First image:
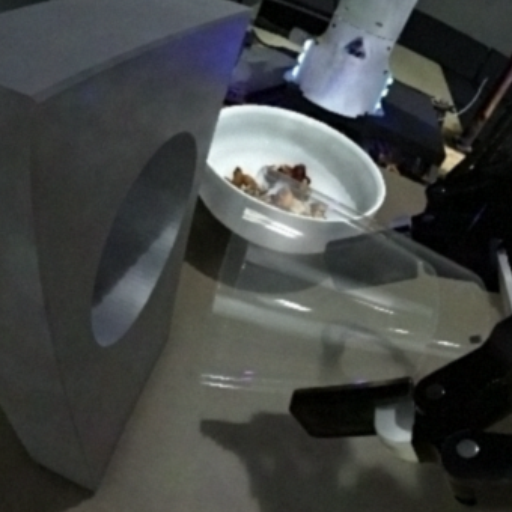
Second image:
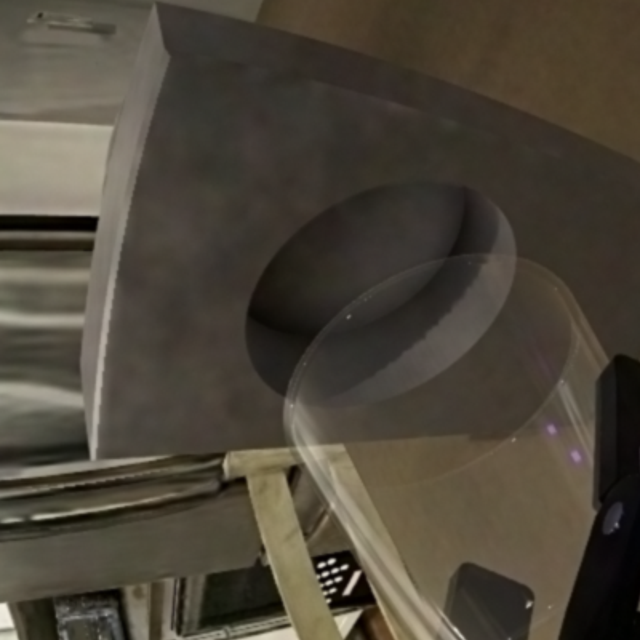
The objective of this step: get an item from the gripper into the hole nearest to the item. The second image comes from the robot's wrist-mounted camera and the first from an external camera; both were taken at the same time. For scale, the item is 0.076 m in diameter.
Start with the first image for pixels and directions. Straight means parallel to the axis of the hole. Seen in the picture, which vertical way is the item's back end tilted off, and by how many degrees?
Up, 5°
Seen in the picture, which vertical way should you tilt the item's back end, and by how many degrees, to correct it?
Down, 5°
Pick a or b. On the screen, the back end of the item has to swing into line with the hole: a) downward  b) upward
a
